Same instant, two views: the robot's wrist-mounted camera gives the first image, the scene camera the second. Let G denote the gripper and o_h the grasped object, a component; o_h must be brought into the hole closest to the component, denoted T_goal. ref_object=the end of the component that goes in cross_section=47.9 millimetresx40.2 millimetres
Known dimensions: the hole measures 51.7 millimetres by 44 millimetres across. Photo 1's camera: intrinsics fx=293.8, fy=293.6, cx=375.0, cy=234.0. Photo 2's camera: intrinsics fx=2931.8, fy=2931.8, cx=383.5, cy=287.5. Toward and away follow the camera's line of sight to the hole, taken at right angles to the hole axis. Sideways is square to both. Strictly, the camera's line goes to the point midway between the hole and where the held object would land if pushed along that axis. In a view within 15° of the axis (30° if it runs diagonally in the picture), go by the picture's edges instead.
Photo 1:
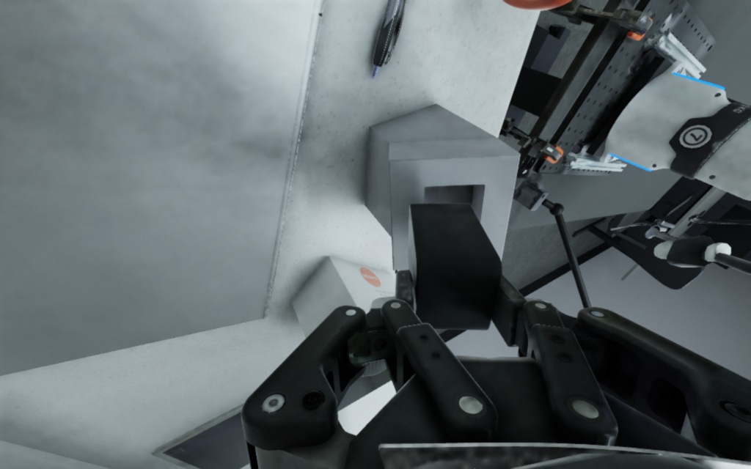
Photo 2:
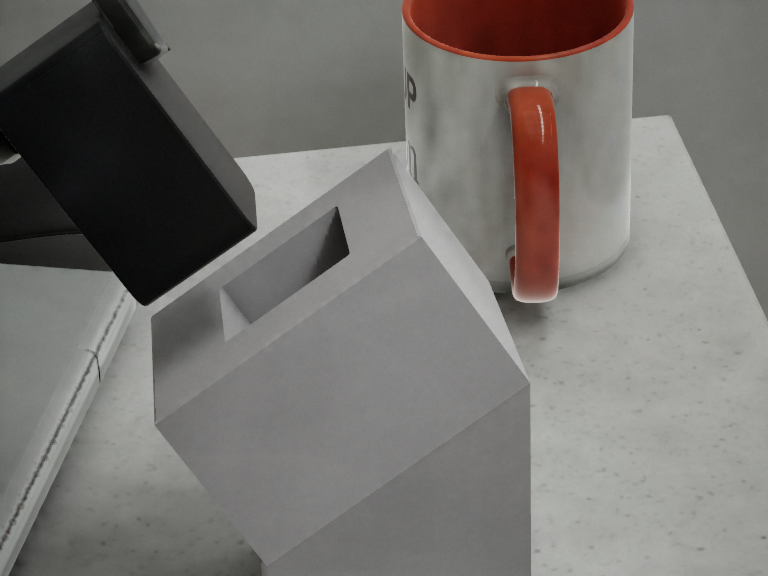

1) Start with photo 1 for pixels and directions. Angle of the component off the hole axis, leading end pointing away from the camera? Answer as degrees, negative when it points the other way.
0
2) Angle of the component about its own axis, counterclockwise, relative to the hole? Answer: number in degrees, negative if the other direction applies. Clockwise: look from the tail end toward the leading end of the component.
-2
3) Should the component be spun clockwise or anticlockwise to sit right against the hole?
anticlockwise
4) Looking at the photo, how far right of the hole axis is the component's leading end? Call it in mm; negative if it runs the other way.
-14.2
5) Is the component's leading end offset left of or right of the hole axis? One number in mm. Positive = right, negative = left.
-14.2
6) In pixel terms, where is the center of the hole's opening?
(452, 217)
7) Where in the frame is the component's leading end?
(436, 230)
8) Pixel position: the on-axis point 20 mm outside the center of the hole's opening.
(457, 229)
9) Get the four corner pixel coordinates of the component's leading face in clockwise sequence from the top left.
(409, 203), (467, 203), (460, 254), (407, 253)
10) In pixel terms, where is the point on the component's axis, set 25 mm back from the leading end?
(440, 248)
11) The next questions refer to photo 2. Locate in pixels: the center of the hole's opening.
(282, 272)
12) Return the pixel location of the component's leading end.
(202, 250)
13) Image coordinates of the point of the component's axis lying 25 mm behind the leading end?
(150, 183)
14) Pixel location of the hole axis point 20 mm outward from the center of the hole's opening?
(242, 219)
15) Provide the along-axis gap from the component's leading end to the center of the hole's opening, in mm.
19.6
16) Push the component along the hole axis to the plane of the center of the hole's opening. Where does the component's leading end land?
(241, 301)
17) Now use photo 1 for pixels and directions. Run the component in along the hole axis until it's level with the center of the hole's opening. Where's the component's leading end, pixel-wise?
(433, 217)
